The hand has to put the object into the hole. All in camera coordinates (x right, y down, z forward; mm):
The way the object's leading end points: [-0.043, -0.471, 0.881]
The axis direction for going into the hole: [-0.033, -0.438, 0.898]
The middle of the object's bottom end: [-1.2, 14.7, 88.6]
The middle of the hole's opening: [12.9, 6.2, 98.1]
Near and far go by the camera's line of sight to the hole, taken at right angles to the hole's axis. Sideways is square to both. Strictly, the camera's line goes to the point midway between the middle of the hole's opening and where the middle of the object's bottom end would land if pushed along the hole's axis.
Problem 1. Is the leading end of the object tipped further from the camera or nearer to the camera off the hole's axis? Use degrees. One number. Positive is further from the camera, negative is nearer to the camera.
-2.2
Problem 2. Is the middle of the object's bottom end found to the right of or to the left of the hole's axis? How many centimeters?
Left, 1.49 cm
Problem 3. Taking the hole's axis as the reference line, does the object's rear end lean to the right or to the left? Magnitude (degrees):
Right, 0.2 deg
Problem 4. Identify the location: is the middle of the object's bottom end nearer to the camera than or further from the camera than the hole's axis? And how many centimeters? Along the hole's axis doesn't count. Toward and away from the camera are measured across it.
Further, 0.10 cm
